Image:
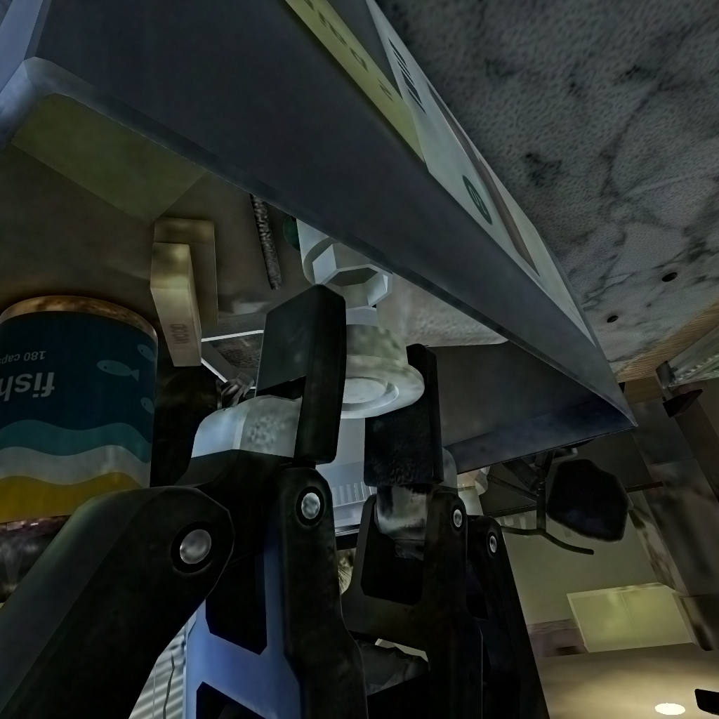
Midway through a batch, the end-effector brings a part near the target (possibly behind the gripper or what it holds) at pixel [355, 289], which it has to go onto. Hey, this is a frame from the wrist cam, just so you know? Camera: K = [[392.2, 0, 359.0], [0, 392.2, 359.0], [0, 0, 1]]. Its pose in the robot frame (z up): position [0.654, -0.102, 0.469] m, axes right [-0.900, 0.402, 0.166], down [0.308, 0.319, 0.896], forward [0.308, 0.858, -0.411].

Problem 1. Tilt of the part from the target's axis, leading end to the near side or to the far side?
Far side

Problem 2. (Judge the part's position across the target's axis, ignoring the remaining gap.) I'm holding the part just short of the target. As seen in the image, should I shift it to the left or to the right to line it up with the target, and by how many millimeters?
To the right, 4.0 mm

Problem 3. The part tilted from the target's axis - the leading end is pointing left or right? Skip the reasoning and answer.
Right

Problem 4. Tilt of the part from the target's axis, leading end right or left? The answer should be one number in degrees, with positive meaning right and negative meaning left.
7

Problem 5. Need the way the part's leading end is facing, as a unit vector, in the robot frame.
[-0.09, 0.09, -0.99]

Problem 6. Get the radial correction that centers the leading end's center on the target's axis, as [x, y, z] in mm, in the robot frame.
[-3.5, 2.2, 0.0]

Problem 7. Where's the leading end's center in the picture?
x=352, y=352

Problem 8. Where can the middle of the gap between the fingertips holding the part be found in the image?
x=359, y=328

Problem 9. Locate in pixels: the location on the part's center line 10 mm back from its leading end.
x=353, y=387

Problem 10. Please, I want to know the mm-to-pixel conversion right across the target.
3.5

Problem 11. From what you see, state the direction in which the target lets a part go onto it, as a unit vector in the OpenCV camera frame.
[-0.17, -0.90, 0.41]

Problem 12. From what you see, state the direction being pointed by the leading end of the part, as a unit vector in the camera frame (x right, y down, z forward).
[-0.05, -0.89, 0.46]

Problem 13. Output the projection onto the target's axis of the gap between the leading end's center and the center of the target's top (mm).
19.8 mm

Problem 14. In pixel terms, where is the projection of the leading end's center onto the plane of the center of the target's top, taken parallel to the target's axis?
x=341, y=290

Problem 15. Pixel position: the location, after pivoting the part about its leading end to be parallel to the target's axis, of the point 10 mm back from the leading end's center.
x=358, y=387
